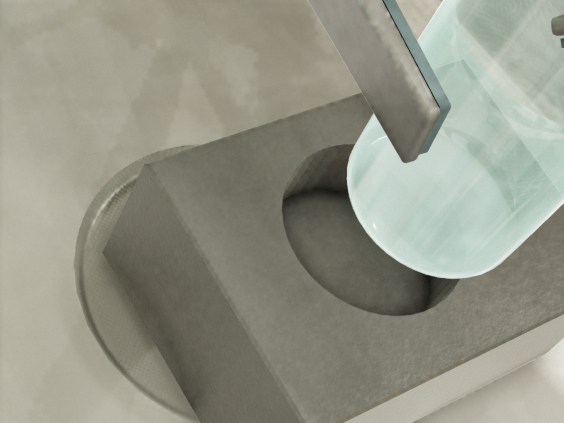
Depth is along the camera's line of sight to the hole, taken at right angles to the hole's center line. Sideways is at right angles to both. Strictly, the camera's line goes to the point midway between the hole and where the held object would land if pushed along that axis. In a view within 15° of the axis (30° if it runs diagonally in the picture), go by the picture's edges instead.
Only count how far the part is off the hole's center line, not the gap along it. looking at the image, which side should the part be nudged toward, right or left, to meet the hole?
left
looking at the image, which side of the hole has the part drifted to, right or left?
right
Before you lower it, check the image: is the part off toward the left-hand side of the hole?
No
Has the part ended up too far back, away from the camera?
Yes
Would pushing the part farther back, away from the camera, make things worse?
Yes
